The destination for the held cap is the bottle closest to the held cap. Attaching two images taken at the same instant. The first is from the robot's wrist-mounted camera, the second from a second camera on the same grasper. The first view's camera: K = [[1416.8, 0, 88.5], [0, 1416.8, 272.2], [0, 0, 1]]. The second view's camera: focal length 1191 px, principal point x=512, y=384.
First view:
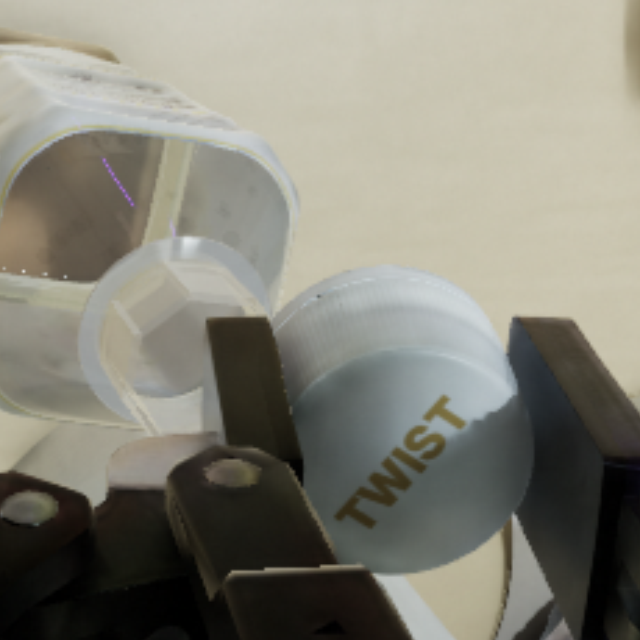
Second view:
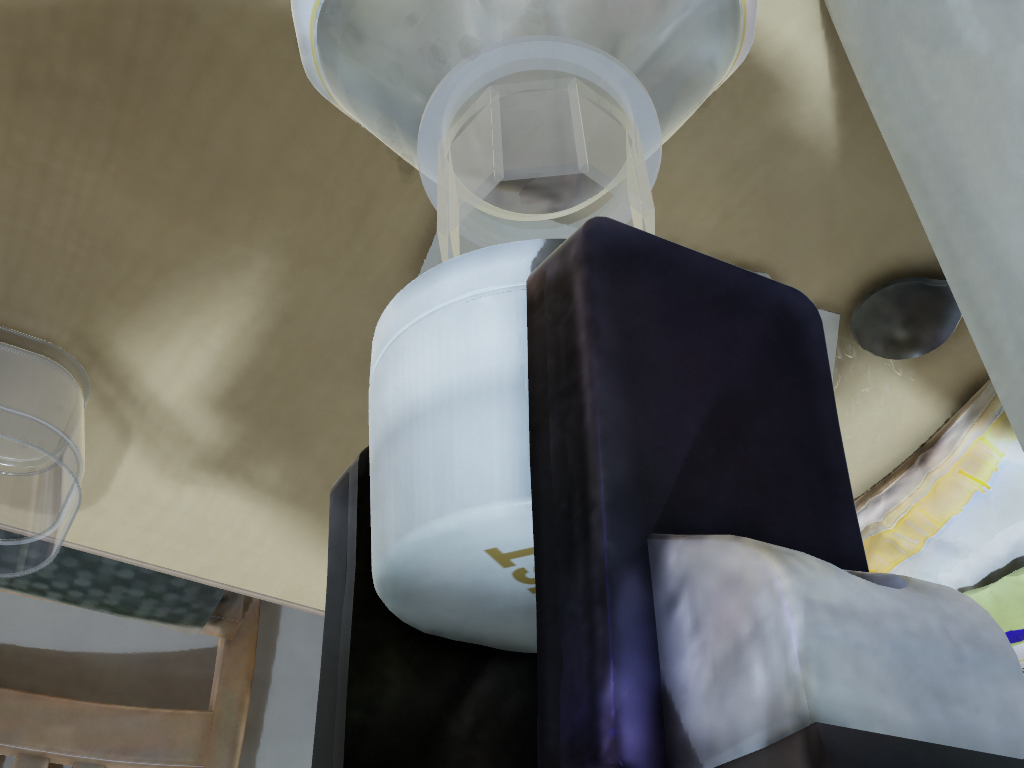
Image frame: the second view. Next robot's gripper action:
Tilt the held cap's rear end 12.6 degrees towards the camera, pivoting on its leading end. Move the held cap 1 mm right and 16 mm away from the camera. Then slide it straight on.
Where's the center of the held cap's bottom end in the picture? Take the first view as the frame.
x=372, y=381
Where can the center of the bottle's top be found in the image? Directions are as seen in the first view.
x=208, y=375
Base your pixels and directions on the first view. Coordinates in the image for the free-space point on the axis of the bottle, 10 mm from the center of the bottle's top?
x=226, y=398
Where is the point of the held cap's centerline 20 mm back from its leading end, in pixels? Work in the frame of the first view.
x=401, y=458
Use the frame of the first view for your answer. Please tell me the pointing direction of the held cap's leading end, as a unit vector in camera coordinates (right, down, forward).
[0.02, -0.36, 0.93]
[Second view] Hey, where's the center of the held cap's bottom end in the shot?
x=548, y=357
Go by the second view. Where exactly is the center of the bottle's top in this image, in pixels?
x=549, y=255
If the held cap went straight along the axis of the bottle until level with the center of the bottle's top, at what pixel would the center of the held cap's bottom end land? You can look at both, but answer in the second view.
x=529, y=142
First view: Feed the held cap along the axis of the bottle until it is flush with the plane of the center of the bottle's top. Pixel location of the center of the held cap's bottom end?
x=289, y=306
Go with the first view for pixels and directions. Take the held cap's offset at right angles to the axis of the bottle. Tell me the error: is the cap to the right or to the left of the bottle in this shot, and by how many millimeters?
To the right, 12 millimeters
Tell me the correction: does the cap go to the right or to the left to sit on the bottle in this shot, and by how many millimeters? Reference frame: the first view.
To the left, 12 millimeters
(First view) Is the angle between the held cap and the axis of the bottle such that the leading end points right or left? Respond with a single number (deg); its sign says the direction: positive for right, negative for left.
11.2
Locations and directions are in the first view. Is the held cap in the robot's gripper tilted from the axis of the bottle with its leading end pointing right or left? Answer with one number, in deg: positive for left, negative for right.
-11.2
